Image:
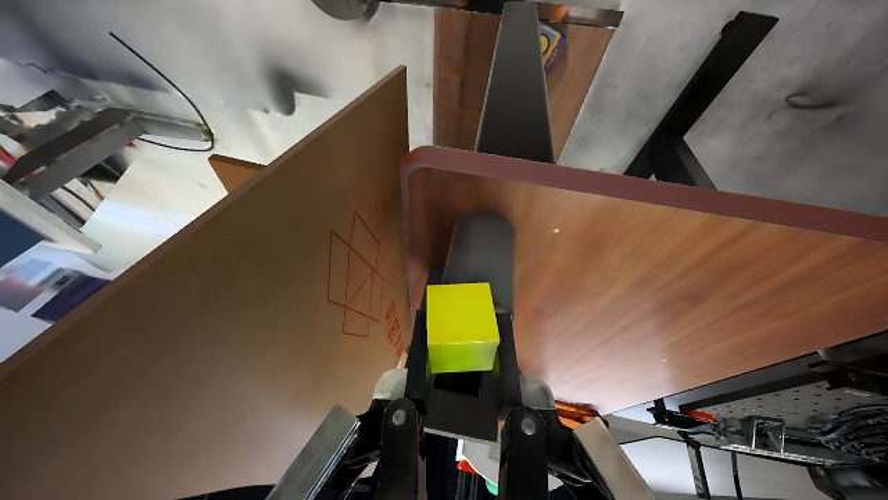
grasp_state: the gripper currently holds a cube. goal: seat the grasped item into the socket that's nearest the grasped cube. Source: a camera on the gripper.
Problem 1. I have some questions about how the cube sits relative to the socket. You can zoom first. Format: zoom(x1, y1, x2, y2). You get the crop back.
zoom(370, 230, 550, 410)
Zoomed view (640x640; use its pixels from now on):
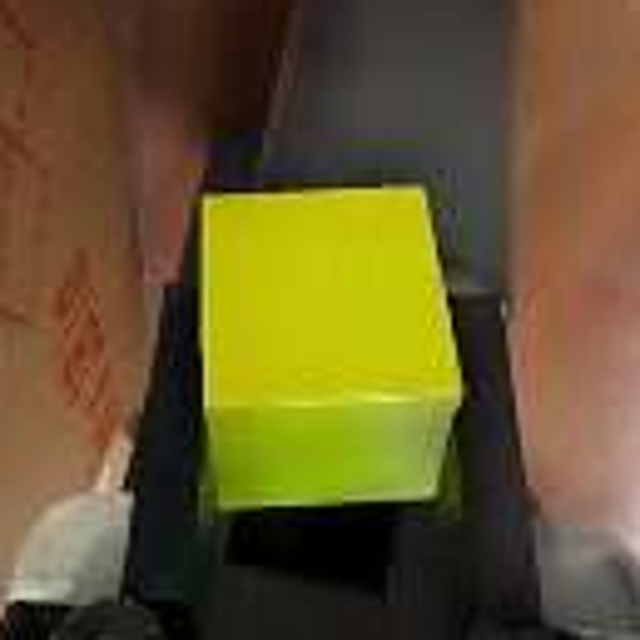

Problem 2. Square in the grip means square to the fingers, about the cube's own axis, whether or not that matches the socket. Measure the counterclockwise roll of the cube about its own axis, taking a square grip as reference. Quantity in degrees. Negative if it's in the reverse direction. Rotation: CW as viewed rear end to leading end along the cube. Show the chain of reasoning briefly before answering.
Across its leading end, its midline runs from (214, 406) to (419, 395)
Square in the fingers, that would run from (215, 396) to (420, 405)
So it's rolled about 6° counterclockwise
Answer: +6

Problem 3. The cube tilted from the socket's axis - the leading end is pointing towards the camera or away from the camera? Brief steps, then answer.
Leading end at (317, 401)
30 mm back along its center line: (323, 286)
If it were straight, that would be at (322, 306)
The difference has a component of 19.9 px away from the camera
At about 7.78 px/mm, that's 19.9 / 7.78 = 2.6 mm
Its rear end leans asin(2.6 / 30) = 5° that way, so its leading end points towards the camera
Answer: towards

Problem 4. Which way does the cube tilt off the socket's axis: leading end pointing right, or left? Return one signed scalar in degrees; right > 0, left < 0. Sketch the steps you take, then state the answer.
Leading end at (317, 401)
30 mm back along its center line: (323, 286)
If it were straight, that would be at (322, 306)
The difference has a component of 0.1 px left
At about 8.49 px/mm, that's 0.1 / 8.49 = 0.0 mm
Its rear end leans asin(0.0 / 30) = 0° that way
Answer: 0

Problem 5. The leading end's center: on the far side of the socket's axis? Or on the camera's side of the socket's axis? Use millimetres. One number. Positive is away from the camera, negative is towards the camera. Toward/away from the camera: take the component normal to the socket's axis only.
-2.7

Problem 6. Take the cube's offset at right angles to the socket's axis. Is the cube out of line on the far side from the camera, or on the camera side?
On the camera side, 2.7 mm.

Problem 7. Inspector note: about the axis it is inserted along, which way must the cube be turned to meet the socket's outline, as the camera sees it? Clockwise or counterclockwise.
clockwise

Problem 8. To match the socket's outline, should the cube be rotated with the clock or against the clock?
with

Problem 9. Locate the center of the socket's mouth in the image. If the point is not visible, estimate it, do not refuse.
(314, 484)

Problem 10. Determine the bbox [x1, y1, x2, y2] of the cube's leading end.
[213, 305, 436, 511]

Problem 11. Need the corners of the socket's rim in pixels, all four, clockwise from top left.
(246, 387), (408, 414), (392, 594), (212, 560)

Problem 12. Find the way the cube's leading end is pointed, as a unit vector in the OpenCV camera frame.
[0.02, 0.69, 0.72]

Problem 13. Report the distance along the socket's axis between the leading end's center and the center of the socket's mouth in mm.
Hard to tell from this far: probably 31 to 52 mm. A closer look would settle it.

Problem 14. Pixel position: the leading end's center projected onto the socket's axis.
(320, 382)

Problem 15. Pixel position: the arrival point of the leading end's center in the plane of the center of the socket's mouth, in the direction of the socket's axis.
(312, 500)
